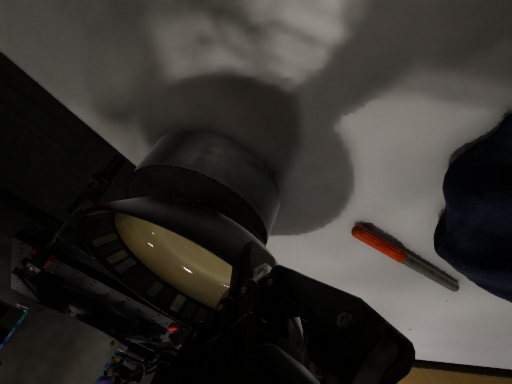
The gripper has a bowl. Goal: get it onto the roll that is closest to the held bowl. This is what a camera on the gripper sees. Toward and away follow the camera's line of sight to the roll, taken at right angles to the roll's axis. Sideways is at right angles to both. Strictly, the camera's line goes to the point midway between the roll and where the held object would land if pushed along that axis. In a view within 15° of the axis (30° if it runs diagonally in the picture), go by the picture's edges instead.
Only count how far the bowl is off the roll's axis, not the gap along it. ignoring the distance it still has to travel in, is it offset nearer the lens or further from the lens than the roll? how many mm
nearer the lens, 13 mm
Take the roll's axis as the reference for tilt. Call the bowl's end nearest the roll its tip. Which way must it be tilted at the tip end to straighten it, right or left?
left
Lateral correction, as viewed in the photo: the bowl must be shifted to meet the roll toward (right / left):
Left
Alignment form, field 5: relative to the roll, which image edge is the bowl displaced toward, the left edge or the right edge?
Right edge
